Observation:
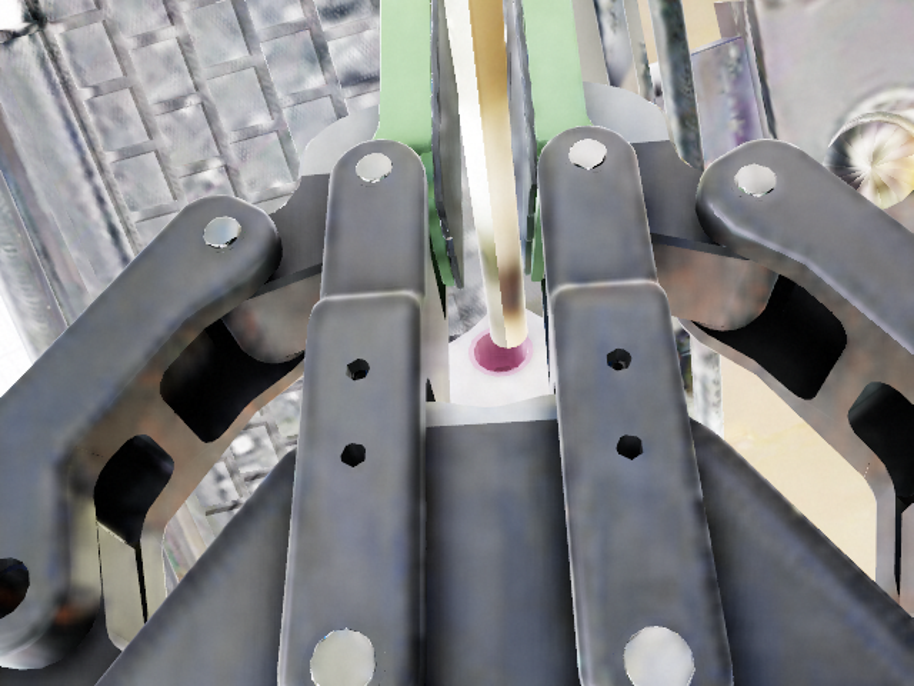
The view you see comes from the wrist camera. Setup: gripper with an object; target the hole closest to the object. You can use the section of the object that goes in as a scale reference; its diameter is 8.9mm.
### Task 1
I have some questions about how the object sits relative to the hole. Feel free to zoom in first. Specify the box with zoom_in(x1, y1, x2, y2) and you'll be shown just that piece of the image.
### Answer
zoom_in(400, 190, 610, 400)
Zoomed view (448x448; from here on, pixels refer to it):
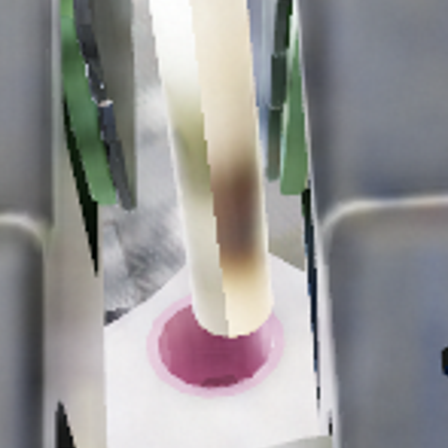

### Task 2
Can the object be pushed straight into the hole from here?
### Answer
No. Tilt the object's back end 4 degrees away from the camera, pivoting on its leading end. Move the object 2.5 mm left. Then slide it straight in.

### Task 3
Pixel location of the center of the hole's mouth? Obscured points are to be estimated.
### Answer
(215, 342)

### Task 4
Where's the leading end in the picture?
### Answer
(233, 304)

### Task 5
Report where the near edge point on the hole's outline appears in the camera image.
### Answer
(220, 388)

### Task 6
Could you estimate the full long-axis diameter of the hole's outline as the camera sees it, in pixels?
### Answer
115 px

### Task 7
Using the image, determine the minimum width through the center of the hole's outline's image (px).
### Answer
89 px

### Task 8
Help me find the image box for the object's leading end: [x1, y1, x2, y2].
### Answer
[193, 272, 273, 337]

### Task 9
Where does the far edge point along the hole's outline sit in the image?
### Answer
(210, 298)

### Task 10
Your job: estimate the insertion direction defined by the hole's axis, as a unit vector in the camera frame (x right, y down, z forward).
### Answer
[0.12, 0.63, 0.77]

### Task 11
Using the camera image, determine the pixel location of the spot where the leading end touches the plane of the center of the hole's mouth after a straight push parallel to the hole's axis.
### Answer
(236, 339)

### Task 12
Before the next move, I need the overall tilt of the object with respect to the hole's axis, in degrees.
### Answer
4 degrees
